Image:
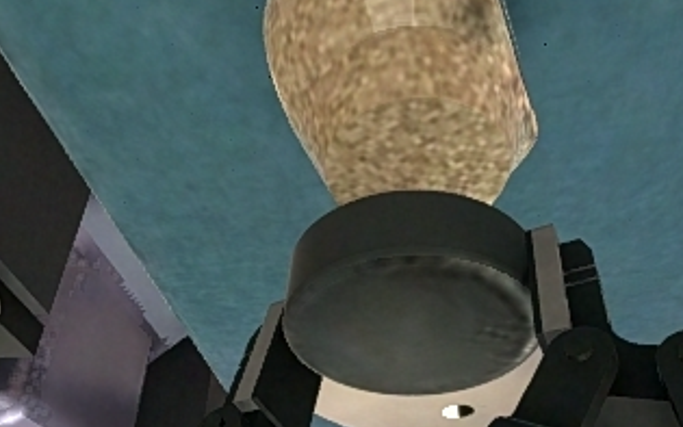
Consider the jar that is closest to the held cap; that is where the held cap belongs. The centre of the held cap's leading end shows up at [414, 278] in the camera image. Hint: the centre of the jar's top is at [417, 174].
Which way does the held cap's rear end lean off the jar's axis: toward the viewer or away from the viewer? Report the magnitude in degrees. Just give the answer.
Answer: 2 degrees toward
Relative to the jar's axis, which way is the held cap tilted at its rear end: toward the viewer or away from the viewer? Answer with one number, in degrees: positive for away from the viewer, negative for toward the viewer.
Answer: -2
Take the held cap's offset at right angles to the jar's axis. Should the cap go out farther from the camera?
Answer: No
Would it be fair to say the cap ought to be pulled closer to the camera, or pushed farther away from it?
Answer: pulled
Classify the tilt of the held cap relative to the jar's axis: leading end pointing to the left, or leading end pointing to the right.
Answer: Right
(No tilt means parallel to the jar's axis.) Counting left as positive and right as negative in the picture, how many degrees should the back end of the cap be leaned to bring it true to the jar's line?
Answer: -2°
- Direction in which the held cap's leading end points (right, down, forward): [-0.01, -0.81, 0.58]
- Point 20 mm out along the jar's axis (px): [421, 227]
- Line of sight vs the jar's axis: 45 degrees
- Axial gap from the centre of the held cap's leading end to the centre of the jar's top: 34 mm
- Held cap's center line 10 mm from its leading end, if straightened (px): [416, 310]
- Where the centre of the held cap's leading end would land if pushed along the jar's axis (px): [408, 186]
